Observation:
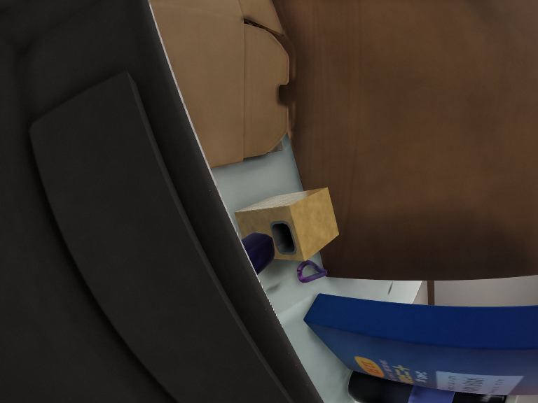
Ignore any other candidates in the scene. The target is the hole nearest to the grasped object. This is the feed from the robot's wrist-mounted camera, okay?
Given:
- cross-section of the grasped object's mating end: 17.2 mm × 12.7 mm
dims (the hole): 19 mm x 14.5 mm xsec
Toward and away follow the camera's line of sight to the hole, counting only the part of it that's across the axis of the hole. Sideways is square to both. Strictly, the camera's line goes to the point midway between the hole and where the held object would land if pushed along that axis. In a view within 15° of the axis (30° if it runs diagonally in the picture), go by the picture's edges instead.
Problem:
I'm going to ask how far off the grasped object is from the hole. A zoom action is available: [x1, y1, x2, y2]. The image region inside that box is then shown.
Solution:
[240, 180, 360, 300]
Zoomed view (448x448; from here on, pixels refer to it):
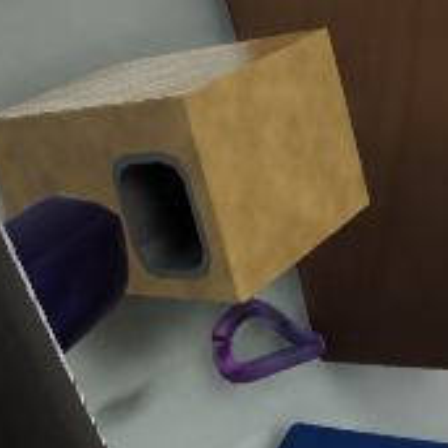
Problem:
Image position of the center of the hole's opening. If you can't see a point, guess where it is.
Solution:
[160, 217]
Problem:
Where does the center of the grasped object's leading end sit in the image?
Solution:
[98, 235]
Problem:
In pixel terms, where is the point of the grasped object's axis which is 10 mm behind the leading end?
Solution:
[54, 271]
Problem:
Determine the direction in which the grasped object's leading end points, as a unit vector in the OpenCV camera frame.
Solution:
[0.57, -0.36, 0.74]
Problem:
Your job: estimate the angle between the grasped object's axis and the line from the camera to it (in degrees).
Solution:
49 degrees
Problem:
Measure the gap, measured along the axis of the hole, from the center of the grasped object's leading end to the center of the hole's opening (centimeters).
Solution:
2.17 cm
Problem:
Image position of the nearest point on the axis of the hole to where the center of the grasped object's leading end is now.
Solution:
[65, 272]
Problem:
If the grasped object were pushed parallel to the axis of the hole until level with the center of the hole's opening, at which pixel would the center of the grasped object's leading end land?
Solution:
[195, 180]
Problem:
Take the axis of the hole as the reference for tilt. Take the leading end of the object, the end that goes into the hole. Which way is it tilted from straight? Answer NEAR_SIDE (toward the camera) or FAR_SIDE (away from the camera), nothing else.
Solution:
FAR_SIDE
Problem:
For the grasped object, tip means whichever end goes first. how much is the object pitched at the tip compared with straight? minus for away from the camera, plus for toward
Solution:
-4°
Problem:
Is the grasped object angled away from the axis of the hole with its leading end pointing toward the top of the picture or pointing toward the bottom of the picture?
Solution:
Up
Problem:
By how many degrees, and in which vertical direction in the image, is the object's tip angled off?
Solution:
8° up
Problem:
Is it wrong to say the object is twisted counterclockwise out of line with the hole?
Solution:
Yes
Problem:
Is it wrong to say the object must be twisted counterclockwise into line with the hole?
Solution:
No
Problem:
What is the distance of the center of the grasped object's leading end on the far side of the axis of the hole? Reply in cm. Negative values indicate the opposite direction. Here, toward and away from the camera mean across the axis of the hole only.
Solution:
-1.15
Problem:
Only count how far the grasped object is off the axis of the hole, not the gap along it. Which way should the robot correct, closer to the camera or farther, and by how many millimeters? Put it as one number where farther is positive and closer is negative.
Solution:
+11.5 mm
